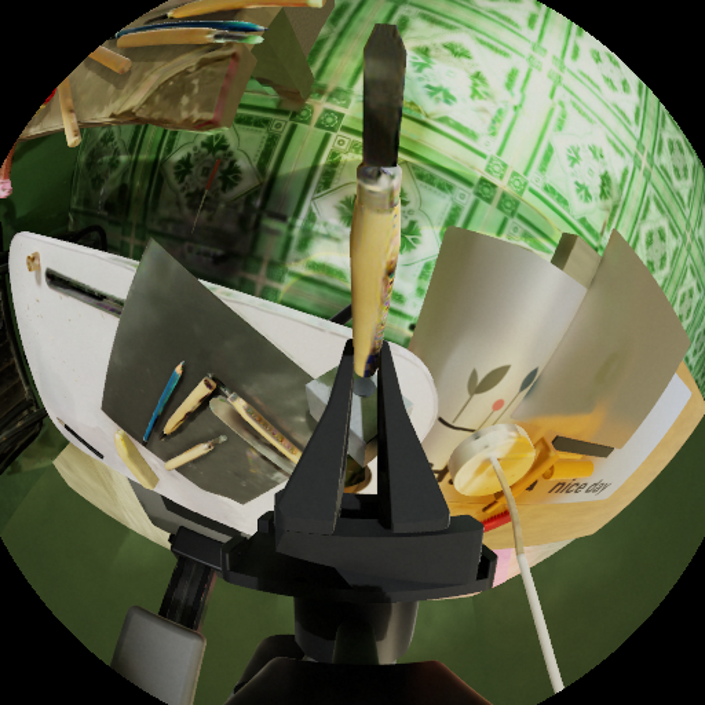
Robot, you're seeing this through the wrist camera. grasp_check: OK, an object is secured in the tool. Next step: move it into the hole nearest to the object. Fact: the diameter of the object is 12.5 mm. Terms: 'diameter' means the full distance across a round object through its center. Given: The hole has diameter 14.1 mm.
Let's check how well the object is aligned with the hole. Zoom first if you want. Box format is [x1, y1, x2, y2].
[280, 290, 420, 430]
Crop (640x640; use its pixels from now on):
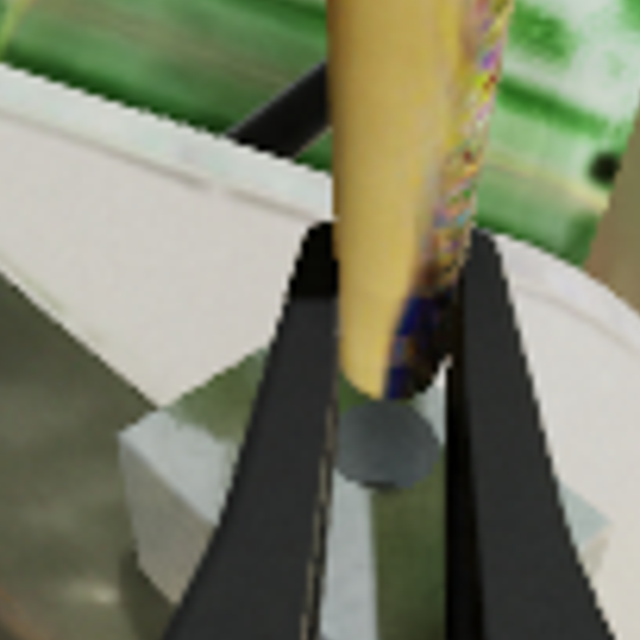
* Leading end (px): (391, 352)
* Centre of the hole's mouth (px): (382, 444)
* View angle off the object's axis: 20 degrees
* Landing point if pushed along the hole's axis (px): (385, 428)
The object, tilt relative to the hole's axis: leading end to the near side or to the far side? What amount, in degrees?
24 degrees to the far side
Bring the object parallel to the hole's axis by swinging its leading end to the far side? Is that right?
No
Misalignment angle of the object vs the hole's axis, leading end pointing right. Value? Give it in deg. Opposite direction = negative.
0
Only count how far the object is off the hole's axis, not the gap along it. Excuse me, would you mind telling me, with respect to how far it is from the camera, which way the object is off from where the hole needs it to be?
Too far from the camera
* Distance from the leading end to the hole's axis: 2.7 mm
